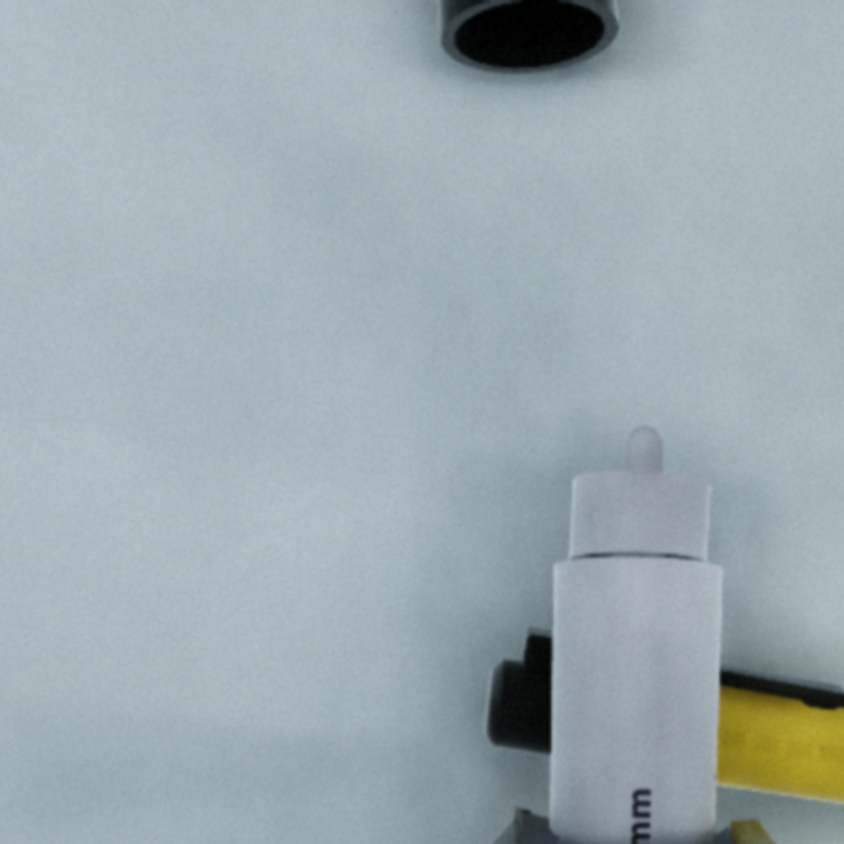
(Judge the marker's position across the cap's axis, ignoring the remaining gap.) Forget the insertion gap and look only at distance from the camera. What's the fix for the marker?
Move it away from the camera.

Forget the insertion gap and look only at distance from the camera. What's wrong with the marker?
Too close to the camera.

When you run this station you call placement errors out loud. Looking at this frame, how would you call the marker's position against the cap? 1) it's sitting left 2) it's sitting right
2

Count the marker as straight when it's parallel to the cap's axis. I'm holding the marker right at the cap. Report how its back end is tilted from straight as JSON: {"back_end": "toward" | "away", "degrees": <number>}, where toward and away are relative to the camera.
{"back_end": "toward", "degrees": 2}

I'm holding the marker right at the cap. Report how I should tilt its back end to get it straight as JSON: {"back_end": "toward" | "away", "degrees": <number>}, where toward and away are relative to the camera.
{"back_end": "away", "degrees": 2}

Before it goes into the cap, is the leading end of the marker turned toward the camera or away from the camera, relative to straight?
away

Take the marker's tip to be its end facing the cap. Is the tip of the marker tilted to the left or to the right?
The tip is tilted to the right.

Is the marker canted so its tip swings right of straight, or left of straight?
Right
